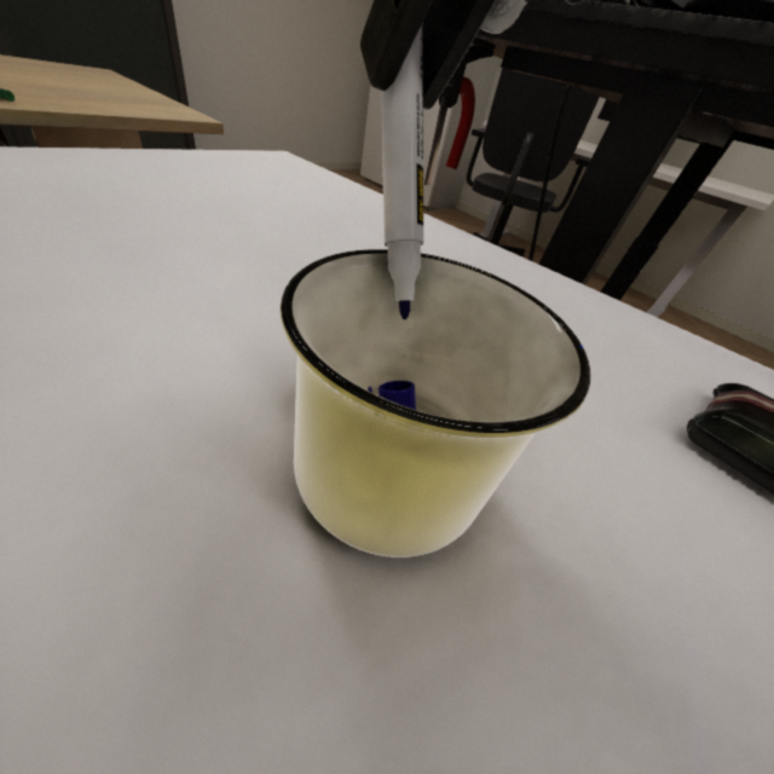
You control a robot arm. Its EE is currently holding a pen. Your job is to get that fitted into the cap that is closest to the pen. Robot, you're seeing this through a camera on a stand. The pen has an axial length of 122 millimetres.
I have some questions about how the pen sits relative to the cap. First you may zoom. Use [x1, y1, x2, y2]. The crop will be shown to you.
[320, 230, 500, 410]
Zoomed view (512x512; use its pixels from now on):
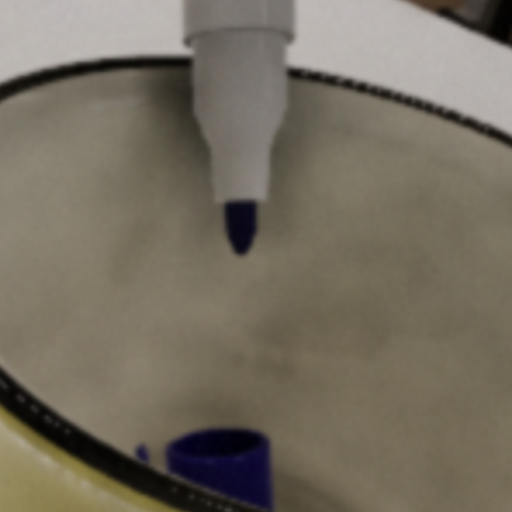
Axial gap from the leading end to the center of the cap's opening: 26.9 mm
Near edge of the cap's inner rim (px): (217, 457)
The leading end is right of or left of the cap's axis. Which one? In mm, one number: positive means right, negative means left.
5.7
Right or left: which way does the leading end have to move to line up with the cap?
Left
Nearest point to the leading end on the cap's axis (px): (201, 260)
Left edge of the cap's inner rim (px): (172, 446)
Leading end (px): (241, 256)
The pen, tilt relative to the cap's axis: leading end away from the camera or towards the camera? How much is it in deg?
Towards, 8°
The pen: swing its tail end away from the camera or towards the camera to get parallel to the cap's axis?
Towards
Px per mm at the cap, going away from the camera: 2.1
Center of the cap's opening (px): (217, 443)
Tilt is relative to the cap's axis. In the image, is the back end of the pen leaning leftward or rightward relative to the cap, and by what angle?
Rightward, 4°
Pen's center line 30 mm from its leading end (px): (238, 29)
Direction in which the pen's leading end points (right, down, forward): [0.02, 0.98, 0.18]
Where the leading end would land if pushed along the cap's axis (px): (255, 439)
